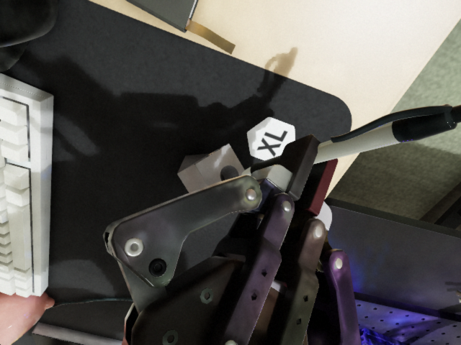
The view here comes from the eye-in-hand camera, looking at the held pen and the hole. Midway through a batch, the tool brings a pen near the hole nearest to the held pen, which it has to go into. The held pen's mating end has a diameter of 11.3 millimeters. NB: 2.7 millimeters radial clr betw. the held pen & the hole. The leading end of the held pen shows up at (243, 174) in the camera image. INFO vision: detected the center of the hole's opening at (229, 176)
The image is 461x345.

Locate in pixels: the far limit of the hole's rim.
(238, 173)

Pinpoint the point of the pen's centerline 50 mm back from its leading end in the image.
(287, 162)

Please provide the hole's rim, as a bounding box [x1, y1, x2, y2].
[220, 165, 239, 186]

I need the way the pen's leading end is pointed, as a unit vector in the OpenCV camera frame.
[-0.49, 0.16, 0.85]

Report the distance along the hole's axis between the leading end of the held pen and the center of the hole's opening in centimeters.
0.19 cm

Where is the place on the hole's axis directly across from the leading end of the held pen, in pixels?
(231, 175)

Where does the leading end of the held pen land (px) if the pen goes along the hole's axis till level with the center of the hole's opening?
(242, 175)

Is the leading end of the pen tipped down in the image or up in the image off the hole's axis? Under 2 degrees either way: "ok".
ok

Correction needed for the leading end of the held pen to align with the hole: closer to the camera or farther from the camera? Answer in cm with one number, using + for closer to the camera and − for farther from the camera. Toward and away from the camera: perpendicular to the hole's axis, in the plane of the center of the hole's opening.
1.11

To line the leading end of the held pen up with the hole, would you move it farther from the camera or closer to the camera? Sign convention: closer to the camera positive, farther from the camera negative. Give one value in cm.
1.11
